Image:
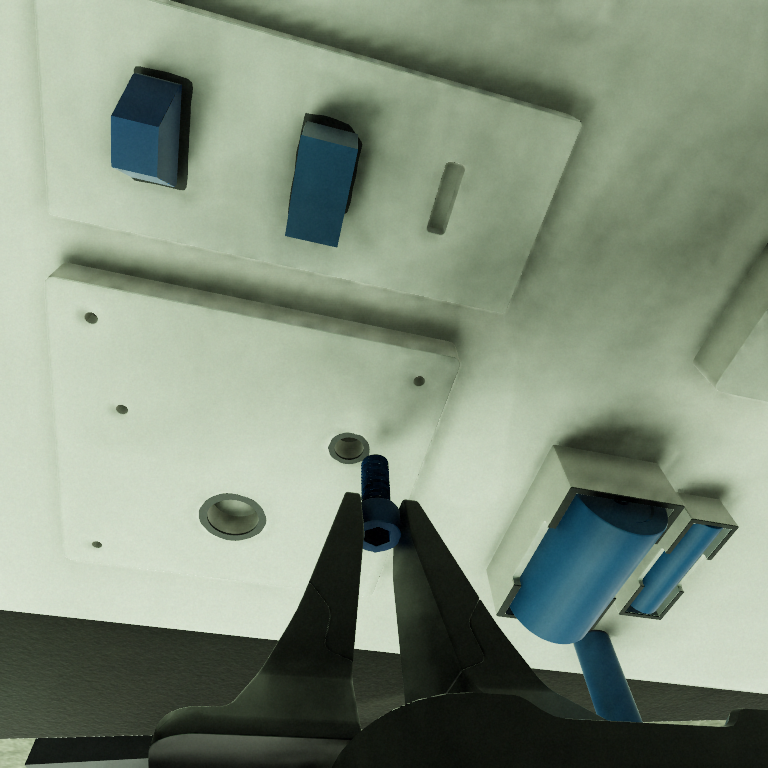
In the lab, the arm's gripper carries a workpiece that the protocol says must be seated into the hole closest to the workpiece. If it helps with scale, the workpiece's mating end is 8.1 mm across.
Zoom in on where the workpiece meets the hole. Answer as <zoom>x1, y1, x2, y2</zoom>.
<zoom>300, 390, 440, 530</zoom>
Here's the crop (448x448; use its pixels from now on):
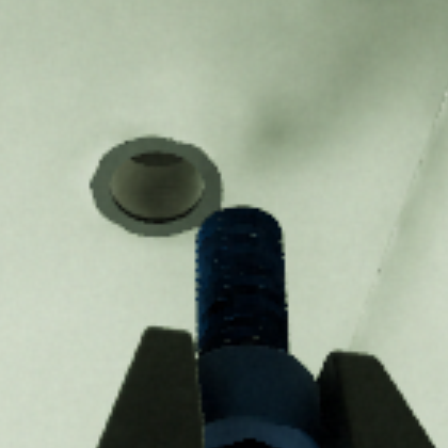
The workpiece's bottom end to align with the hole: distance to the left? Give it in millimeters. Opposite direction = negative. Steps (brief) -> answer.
Leading end at (239, 234), hole at (156, 188)
Gap along the axis ≈ 8.1 mm
Pushed straight in, it lands at (237, 178)
Its miss has a component of 80.4 px to the right
Scale that way ≈ 10.3 px/mm
Offset = 80.4 / 10.3 = 7.8 mm
So: 7.8
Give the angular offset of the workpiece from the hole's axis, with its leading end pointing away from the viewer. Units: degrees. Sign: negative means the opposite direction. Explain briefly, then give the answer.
If it were straight, the workpiece would be seen about 42° from end-on
It's seen about 42° from end-on
Its rear end leans 42 - 42 = 0°
So: 0
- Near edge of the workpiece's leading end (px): (239, 200)
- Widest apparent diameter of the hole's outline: 94 px
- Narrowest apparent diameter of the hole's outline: 71 px
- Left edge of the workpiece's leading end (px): (194, 234)
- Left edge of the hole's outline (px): (109, 188)
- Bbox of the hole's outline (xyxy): [110, 151, 203, 223]
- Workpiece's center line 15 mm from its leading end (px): (243, 351)
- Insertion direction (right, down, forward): [-0.04, -0.56, 0.83]
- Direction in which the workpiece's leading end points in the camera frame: [-0.04, -0.57, 0.82]
